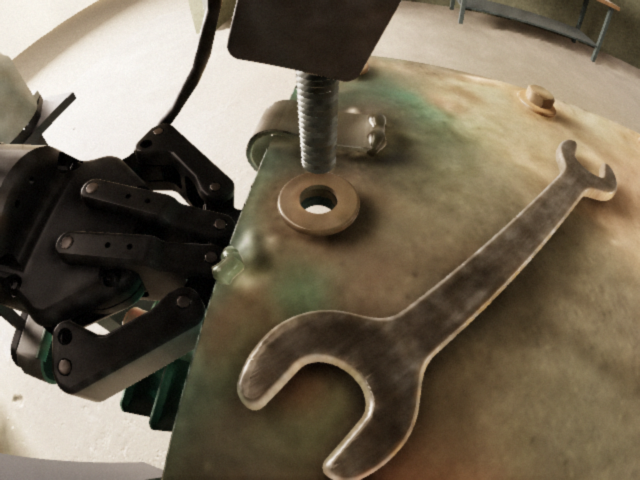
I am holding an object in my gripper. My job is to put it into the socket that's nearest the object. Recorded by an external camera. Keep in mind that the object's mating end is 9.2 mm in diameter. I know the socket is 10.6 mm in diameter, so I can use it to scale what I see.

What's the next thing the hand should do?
Tilt the object's rear end 5.6 deg away from the camera, pivoting on its leading end. Shift the object 3 mm toward the camera. Then slide it straight in.
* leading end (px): (318, 163)
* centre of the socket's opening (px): (318, 198)
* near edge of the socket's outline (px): (318, 213)
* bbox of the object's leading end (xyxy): [302, 151, 335, 175]
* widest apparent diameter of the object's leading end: 34 px
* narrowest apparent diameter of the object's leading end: 25 px
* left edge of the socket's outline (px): (299, 198)
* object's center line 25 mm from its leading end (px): (317, 85)
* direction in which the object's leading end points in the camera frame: [0.01, 0.48, 0.87]
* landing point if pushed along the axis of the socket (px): (318, 192)
